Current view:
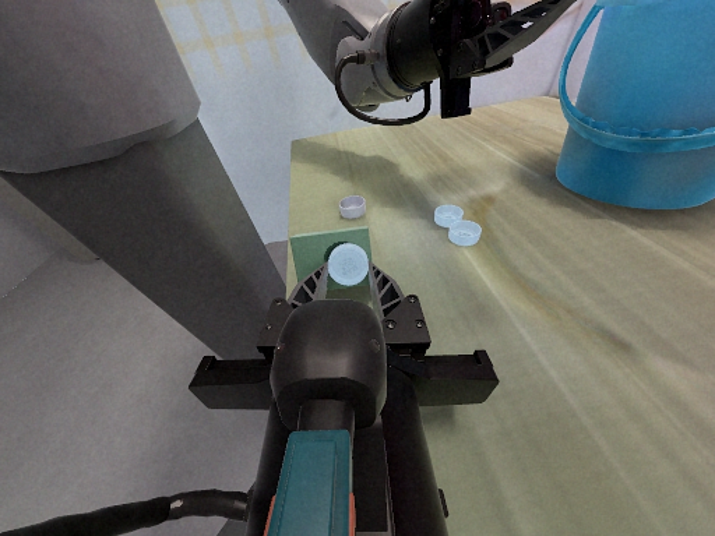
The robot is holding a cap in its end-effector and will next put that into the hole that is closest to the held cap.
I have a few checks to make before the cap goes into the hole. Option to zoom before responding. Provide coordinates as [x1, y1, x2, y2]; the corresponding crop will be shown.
[270, 200, 410, 340]
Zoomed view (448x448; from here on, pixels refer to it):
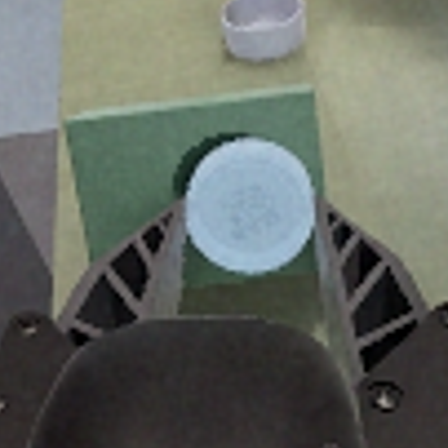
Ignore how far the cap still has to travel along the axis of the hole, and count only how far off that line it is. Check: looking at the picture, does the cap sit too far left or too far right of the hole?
Too far right
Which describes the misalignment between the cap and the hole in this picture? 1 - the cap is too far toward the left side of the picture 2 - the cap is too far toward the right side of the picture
2
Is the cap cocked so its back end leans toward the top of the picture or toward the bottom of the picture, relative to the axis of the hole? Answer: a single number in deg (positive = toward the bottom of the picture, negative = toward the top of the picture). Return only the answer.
4.4
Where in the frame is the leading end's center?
[251, 199]
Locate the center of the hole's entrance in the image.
[233, 195]
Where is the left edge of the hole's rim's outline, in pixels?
[171, 195]
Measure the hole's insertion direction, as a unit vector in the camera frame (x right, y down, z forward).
[-0.03, -0.23, 0.97]
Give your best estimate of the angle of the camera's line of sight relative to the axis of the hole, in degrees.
12.0
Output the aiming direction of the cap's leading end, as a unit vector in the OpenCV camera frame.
[0.00, -0.31, 0.95]
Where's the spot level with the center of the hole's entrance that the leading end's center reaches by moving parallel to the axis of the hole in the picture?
[251, 195]
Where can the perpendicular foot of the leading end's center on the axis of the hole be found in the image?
[232, 199]
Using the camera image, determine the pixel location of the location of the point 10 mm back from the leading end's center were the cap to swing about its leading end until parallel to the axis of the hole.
[250, 208]
